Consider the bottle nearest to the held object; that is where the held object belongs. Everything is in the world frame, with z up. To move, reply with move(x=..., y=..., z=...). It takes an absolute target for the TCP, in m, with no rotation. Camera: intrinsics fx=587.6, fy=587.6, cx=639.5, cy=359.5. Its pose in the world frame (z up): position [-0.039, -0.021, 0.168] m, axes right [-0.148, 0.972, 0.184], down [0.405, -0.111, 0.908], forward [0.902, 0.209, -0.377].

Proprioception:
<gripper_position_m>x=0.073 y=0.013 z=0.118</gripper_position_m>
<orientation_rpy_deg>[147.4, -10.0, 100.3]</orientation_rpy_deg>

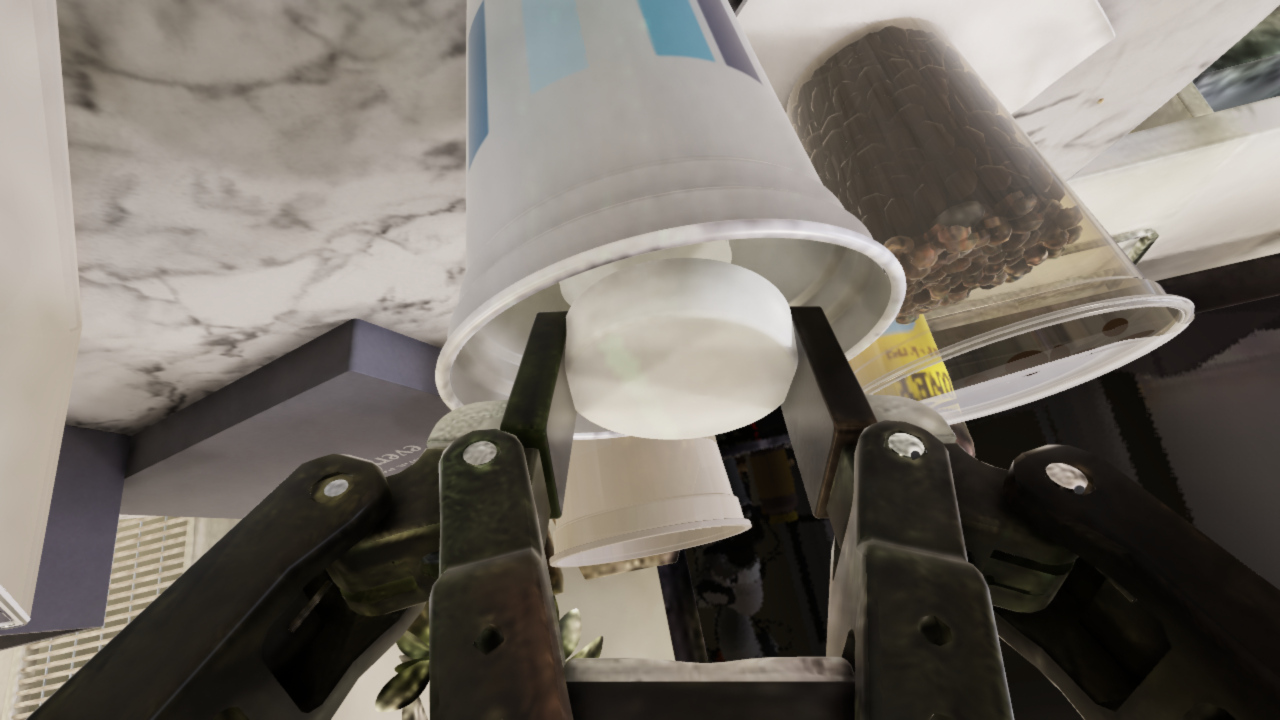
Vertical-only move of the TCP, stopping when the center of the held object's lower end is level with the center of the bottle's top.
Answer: move(x=0.073, y=0.013, z=0.098)
